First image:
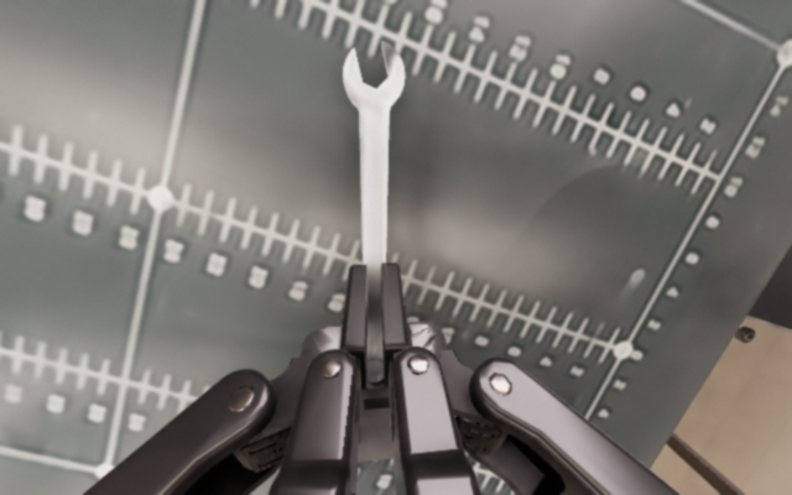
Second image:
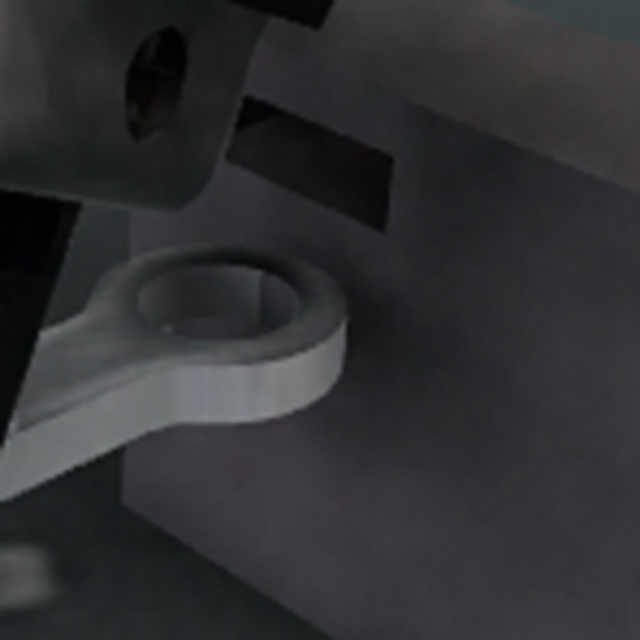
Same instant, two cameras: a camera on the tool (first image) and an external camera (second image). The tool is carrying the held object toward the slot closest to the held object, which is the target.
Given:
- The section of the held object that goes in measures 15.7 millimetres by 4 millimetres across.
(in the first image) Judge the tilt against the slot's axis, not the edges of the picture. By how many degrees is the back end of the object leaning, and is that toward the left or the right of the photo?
3.9°, toward the right.

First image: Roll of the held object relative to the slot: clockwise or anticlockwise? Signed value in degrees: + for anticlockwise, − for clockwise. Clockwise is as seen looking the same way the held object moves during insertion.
0.6

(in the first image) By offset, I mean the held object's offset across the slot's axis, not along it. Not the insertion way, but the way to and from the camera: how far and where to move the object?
8.5 mm closer to the camera

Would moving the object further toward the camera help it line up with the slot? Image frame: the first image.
Yes
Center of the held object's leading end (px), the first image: x=374, y=385
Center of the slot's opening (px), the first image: x=384, y=402
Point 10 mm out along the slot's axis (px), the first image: x=382, y=380
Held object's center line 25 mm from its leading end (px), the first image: x=374, y=332
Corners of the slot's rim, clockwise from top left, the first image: x=363, y=399, x=405, y=395, x=406, y=406, x=362, y=409
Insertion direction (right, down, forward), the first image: [0.05, 0.98, 0.20]
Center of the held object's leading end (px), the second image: x=310, y=291
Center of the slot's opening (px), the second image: x=289, y=151
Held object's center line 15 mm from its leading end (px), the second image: x=138, y=364
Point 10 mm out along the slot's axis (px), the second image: x=184, y=195
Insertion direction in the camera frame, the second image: [0.65, -0.31, 0.69]
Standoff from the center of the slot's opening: 0.0018 m
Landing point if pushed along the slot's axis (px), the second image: x=327, y=282
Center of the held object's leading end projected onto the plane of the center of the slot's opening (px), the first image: x=374, y=389
